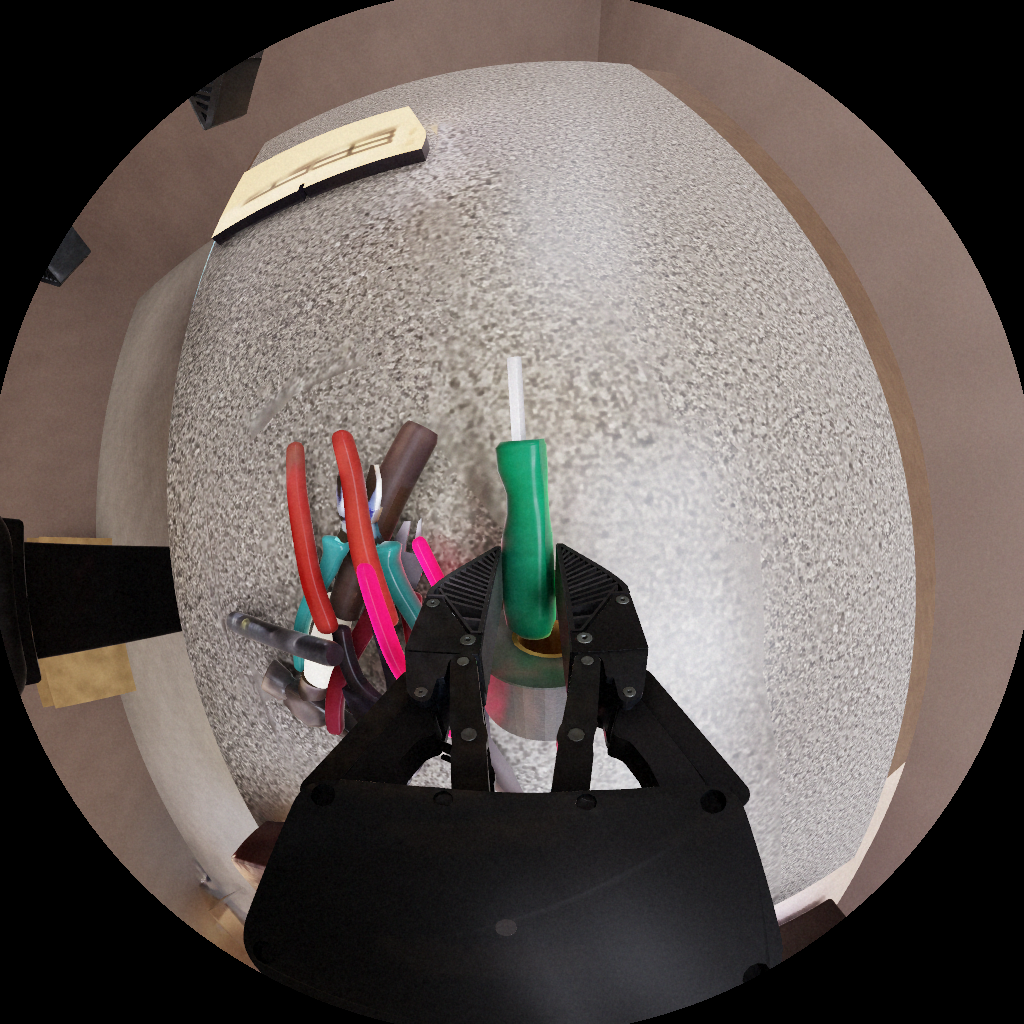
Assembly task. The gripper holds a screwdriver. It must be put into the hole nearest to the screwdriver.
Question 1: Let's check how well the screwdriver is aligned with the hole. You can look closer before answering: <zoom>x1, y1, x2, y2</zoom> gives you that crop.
<zoom>390, 400, 660, 670</zoom>
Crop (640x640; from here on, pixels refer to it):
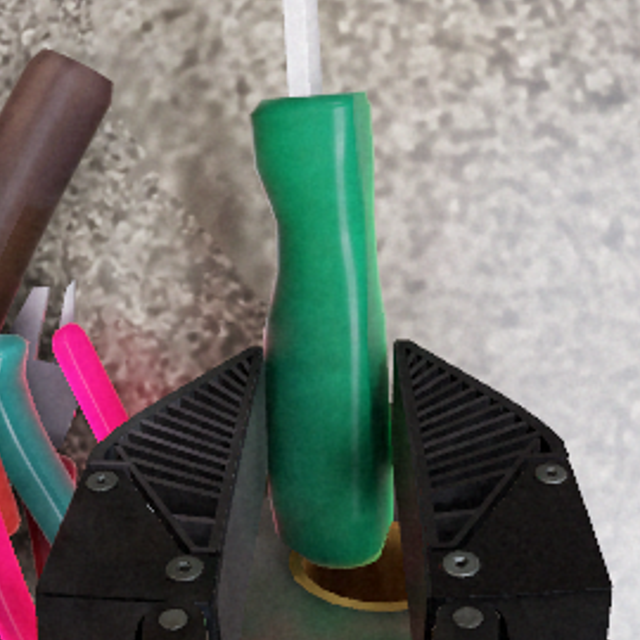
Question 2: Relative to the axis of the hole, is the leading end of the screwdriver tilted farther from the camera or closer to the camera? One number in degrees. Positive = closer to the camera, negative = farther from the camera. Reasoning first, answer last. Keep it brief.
Leading end at (340, 555)
50 mm back along its center line: (327, 331)
If it were straight, that would be at (330, 339)
The difference has a component of 10.2 px farther from the camera
At about 2.09 px/mm, that's 10.2 / 2.09 = 4.9 mm
Its back end leans asin(4.9 / 50) = 6° that way, so its leading end points closer to the camera
=> 6
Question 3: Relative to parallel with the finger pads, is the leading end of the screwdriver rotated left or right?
Right
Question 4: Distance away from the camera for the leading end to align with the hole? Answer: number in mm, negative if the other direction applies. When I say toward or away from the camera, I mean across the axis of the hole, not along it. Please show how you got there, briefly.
Leading end at (340, 555), hole at (371, 562)
Gap along the axis ≈ 2.1 mm
Pushed straight in, it lands at (341, 562)
Its miss has a component of 0.6 px farther from the camera
Scale that way ≈ 2.87 px/mm
Offset = 0.6 / 2.87 = 0.2 mm
=> -0.2
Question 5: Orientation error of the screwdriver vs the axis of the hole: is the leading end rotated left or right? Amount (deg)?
Right, 1 deg
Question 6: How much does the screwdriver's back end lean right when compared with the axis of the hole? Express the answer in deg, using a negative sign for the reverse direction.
-1
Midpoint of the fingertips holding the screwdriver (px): (329, 401)
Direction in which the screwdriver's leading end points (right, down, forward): [0.07, 0.97, 0.22]
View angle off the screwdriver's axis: 58 deg
